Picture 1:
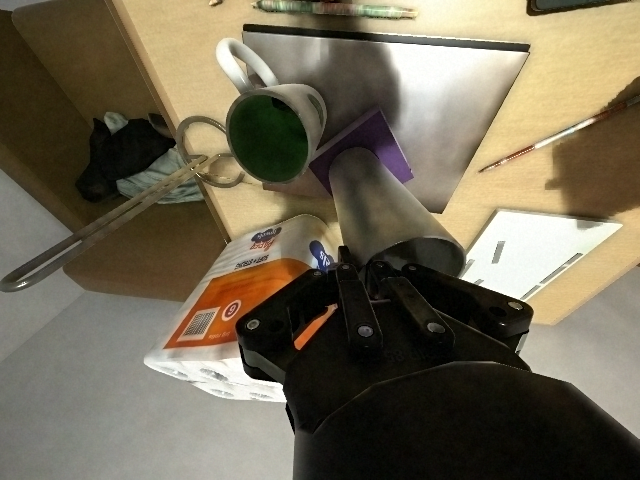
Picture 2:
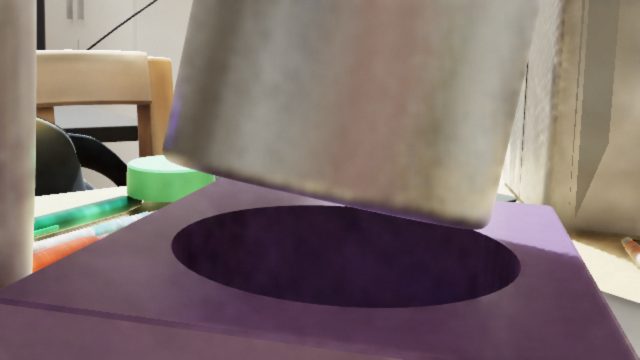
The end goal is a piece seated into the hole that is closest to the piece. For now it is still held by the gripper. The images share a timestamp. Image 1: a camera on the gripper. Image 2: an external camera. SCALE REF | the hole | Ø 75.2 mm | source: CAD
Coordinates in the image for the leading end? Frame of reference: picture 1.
[353, 173]
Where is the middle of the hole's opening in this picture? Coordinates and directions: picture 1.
[355, 173]
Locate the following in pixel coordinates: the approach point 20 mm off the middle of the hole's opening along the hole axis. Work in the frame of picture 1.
[355, 179]
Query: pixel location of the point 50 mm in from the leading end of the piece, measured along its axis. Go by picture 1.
[361, 189]
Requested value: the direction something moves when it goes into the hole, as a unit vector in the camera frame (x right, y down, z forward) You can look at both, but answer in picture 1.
[0.16, -0.66, 0.74]
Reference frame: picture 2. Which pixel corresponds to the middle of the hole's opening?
[344, 244]
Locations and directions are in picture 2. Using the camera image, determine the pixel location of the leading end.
[323, 195]
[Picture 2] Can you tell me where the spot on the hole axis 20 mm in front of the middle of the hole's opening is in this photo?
[350, 155]
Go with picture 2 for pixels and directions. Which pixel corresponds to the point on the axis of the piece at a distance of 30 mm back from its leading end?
[352, 62]
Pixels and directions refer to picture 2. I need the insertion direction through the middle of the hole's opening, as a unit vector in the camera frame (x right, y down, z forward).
[-0.05, 0.98, 0.19]
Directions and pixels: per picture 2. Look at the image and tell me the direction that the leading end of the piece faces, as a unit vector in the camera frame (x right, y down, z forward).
[-0.21, 0.98, 0.01]
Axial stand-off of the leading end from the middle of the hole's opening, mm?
10.5 mm
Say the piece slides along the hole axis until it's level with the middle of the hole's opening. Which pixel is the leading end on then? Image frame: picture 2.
[321, 241]
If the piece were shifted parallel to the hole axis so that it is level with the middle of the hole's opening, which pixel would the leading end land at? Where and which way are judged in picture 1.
[354, 170]
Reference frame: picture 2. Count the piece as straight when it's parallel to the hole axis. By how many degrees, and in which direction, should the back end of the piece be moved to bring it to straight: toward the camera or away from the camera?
11°, toward the camera
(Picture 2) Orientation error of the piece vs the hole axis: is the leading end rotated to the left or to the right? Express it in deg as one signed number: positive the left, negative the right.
9
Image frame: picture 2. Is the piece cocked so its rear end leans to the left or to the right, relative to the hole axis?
right
